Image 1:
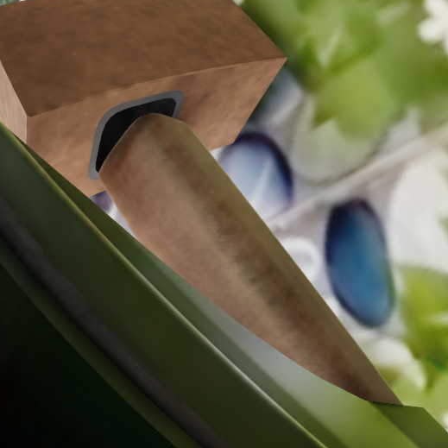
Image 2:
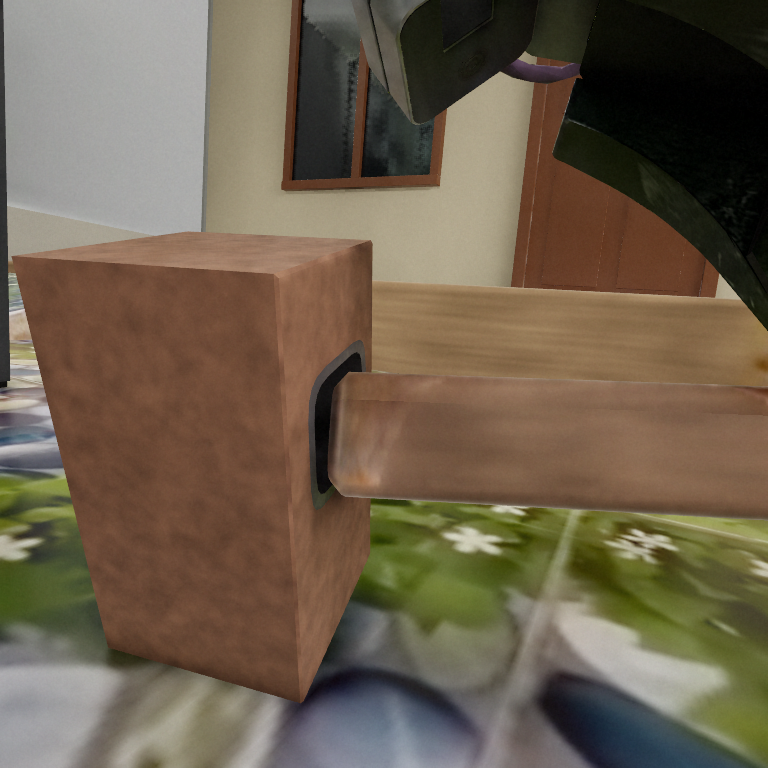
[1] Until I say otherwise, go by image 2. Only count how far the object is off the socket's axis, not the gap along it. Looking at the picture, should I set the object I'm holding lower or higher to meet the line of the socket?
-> higher
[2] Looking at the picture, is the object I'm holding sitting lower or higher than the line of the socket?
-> lower
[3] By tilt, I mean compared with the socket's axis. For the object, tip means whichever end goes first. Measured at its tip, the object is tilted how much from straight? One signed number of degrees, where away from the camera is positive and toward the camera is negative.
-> -4°
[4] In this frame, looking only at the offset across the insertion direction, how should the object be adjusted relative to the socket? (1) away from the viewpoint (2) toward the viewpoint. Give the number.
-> 1
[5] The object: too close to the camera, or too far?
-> Too close
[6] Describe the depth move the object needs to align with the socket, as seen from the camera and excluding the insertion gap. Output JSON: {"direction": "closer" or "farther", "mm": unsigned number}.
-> {"direction": "farther", "mm": 2}
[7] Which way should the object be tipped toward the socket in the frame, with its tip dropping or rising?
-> rising
